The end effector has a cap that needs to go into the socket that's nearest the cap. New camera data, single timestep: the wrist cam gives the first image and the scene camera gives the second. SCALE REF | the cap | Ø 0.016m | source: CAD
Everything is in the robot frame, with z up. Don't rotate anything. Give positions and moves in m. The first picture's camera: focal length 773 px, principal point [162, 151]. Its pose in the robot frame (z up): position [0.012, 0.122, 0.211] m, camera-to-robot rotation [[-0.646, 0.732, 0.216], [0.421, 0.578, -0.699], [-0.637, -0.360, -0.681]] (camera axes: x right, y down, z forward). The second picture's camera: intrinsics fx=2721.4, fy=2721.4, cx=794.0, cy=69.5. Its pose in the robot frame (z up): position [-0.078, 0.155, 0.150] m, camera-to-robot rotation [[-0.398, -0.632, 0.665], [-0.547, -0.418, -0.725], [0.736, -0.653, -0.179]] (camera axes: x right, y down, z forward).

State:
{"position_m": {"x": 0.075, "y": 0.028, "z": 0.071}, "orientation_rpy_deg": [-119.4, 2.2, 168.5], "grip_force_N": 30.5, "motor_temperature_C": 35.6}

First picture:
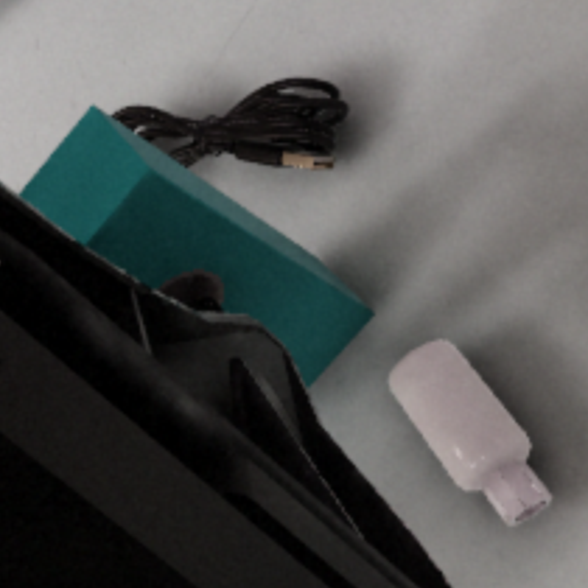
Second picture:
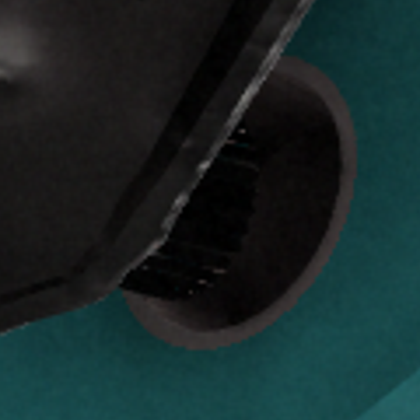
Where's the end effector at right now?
{"x": 0.075, "y": 0.028, "z": 0.071}
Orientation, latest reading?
[-119.4, 2.2, 168.5]
